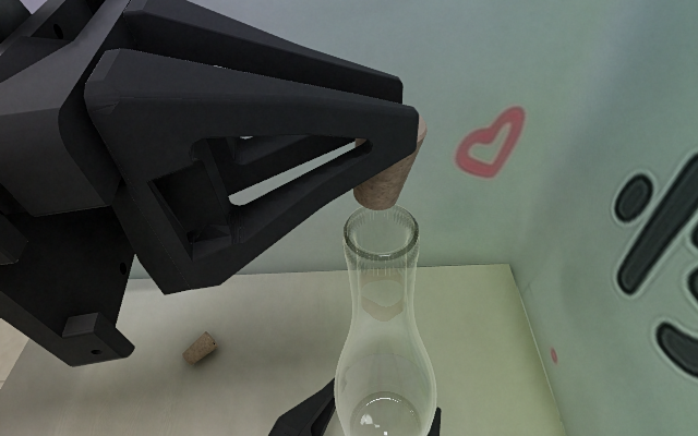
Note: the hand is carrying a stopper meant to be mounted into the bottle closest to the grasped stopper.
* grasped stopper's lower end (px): (375, 195)
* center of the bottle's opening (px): (380, 227)
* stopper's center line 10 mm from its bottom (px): (379, 176)
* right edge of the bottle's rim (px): (411, 226)
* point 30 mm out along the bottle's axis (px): (378, 165)
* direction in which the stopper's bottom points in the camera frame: [-0.11, 0.67, 0.74]
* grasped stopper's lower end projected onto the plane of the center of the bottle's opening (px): (375, 204)
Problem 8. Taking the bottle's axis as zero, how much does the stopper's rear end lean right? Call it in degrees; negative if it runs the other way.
11
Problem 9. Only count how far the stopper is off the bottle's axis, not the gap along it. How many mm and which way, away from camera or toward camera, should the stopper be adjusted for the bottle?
11.6 mm toward the camera.
